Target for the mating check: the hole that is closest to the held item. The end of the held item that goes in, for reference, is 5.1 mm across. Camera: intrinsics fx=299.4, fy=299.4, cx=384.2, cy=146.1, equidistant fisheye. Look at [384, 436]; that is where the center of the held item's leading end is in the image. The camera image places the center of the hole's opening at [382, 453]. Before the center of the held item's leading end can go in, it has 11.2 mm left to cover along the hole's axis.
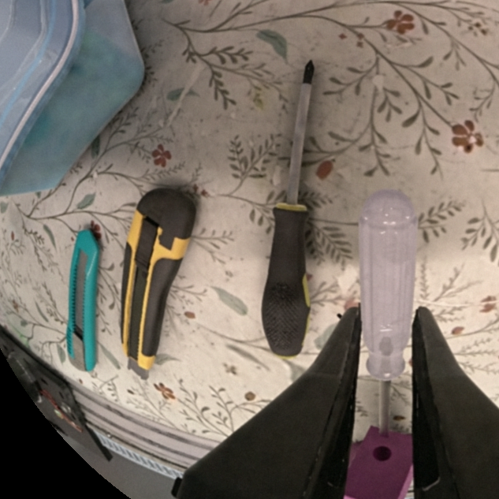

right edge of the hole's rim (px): [391, 452]
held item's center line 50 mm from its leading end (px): [384, 394]
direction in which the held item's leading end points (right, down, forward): [-0.01, 0.98, 0.19]

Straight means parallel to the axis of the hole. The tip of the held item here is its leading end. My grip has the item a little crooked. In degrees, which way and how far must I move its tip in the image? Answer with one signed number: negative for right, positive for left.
-3.4°
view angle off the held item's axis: 23.6 degrees
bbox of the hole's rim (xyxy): [372, 446, 391, 461]

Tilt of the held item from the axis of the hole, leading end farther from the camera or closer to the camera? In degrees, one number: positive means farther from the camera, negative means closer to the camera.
-0.7

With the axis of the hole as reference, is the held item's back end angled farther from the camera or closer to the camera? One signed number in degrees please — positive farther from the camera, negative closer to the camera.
0.7

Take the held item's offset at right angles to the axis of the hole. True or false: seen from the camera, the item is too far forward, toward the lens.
False

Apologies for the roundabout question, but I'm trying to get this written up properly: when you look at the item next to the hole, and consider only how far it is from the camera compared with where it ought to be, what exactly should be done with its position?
Move it closer to the camera
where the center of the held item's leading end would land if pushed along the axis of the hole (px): [385, 443]
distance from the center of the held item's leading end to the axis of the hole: 7.4 mm
